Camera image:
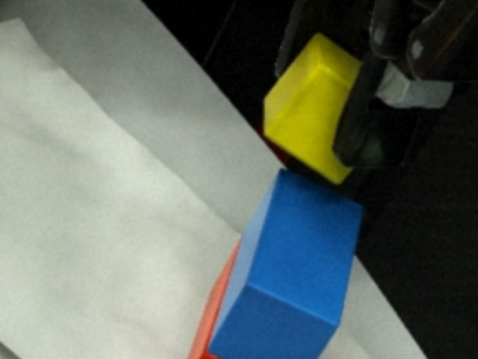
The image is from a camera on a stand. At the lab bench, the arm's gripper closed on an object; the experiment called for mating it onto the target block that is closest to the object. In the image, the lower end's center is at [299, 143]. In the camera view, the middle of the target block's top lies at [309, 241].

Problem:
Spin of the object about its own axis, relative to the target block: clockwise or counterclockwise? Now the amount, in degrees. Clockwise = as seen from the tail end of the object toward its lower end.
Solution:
Counterclockwise, 4 degrees

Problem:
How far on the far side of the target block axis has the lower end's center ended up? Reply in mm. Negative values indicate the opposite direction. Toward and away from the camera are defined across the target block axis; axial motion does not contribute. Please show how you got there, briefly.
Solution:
Lower end at [299, 143], target block at [309, 241]
Gap along the axis ≈ 7.7 mm
Pushed straight on, it lands at [288, 162]
Its miss has a component of 58.5 px away from the camera
Scale that way ≈ 1.92 px/mm
Offset = 58.5 / 1.92 = 30.5 mm
=> 30.5

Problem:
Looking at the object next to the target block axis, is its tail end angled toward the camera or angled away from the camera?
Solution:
Away

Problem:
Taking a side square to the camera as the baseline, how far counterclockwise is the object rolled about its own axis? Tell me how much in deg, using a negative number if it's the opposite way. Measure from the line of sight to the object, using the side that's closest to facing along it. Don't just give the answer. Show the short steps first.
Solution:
Across its lower end, its midline runs from [261, 117] to [336, 168]
Square to the camera, that would run from [263, 114] to [335, 172]
So it's rolled about 15° counterclockwise
=> 15

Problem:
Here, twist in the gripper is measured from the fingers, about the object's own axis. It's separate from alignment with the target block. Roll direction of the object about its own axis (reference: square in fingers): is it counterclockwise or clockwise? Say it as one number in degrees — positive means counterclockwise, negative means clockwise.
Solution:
-26

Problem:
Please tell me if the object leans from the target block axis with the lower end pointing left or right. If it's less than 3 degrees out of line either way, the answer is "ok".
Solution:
Left

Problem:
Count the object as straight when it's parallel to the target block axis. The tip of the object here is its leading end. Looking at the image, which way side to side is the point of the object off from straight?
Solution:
Left

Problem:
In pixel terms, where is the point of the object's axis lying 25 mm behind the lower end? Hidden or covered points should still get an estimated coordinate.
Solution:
[350, 80]

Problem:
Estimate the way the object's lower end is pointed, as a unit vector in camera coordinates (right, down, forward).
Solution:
[-0.62, 0.72, 0.30]

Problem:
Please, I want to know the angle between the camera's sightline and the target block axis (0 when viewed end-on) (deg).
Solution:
55 degrees

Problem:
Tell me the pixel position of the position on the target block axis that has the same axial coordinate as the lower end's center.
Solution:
[320, 222]

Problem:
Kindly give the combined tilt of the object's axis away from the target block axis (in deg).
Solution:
17 degrees
